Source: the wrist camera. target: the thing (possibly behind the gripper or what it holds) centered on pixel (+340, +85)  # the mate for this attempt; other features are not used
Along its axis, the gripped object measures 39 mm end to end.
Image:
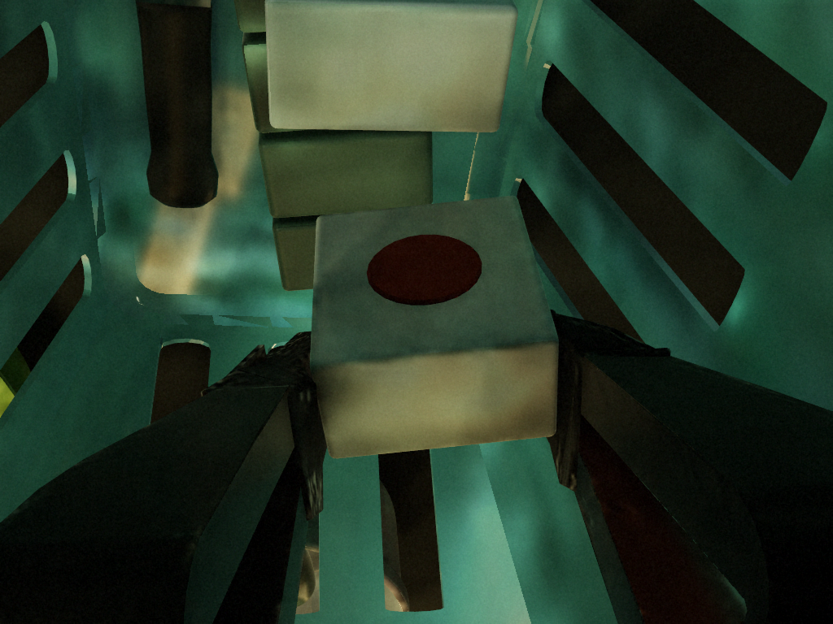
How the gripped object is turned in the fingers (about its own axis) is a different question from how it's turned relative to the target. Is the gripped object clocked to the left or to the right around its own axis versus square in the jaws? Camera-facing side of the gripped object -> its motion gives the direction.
Left

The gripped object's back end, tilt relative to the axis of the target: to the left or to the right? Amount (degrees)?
1° left

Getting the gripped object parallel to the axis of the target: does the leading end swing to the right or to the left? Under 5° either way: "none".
none

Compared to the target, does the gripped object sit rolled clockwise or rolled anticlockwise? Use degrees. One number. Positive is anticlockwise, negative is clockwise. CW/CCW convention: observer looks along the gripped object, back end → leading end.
+3

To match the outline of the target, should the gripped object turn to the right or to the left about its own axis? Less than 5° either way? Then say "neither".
neither

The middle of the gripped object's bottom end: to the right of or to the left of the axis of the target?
Right

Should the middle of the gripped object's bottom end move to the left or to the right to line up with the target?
Left

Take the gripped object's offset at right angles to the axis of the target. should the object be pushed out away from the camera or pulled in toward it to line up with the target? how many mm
pulled in toward the camera, 17 mm

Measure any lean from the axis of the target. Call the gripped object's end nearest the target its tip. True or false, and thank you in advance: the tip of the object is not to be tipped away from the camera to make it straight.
True

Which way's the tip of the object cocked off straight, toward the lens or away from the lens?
Away

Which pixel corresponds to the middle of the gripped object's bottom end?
[420, 250]

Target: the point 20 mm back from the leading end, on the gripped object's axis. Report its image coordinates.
[429, 320]

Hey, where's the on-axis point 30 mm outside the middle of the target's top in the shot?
[346, 173]

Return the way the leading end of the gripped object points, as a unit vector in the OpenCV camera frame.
[-0.06, -0.63, 0.78]

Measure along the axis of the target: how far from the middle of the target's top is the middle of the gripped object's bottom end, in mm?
32 mm

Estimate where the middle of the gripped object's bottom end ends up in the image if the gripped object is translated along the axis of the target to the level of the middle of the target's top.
[405, 152]

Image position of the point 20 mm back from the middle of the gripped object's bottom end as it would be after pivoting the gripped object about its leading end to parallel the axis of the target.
[432, 327]

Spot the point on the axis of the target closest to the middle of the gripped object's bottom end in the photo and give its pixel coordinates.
[347, 181]

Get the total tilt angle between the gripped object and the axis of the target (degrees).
4
